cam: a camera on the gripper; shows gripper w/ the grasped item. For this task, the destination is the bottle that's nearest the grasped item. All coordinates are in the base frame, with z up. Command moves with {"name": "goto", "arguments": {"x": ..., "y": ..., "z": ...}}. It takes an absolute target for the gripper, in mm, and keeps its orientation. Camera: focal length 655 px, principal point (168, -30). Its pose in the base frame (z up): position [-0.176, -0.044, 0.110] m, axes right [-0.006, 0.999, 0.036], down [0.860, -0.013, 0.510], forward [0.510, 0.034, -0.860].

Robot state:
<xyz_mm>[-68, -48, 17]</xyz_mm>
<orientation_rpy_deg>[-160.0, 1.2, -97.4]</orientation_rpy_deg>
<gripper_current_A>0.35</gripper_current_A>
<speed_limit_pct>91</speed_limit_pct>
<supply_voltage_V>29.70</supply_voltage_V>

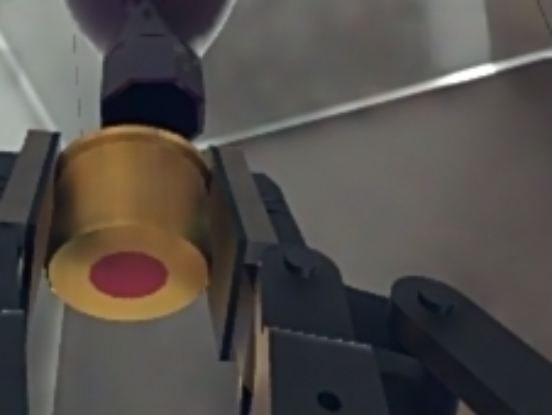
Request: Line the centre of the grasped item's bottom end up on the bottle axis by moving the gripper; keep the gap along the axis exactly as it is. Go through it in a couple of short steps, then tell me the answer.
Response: Now at [-68, -48, 17]
Move by [3, 5, 0]
x: -68 + 3 = -65
y: -48 + 5 = -43
z: 17 + 0 = 17
So: {"name": "goto", "arguments": {"x": -65, "y": -43, "z": 17}}
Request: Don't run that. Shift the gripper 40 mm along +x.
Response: {"name": "goto", "arguments": {"x": -28, "y": -48, "z": 17}}
